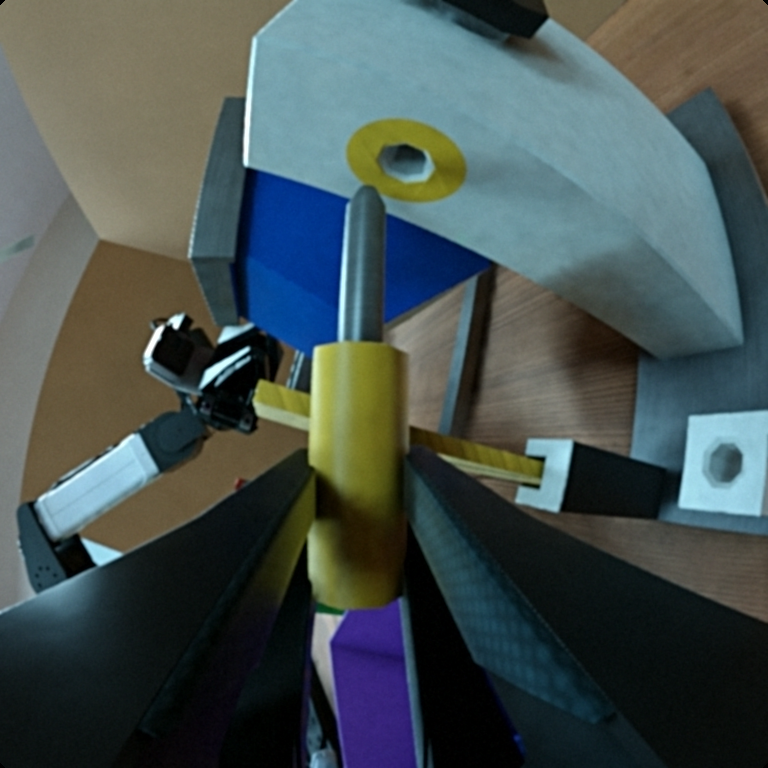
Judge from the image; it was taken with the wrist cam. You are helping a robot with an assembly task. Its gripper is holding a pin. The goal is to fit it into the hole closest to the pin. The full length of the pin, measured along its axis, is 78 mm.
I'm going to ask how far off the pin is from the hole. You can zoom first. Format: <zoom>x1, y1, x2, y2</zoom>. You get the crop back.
<zoom>290, 70, 510, 290</zoom>
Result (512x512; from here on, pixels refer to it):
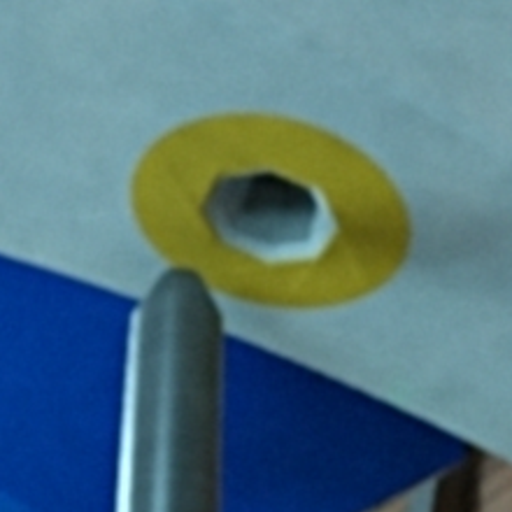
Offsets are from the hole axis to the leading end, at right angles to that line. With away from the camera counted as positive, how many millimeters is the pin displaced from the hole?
4.2 mm
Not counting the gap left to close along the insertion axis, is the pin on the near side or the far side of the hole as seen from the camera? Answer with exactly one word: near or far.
far
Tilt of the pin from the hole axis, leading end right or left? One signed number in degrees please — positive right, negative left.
-12
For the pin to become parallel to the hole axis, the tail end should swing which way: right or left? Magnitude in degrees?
Left, 12°
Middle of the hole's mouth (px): (267, 220)
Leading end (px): (180, 279)
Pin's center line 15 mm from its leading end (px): (173, 415)
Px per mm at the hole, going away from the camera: 7.3
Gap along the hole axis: 6.5 mm
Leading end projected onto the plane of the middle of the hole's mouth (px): (197, 230)
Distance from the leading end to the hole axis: 7.2 mm
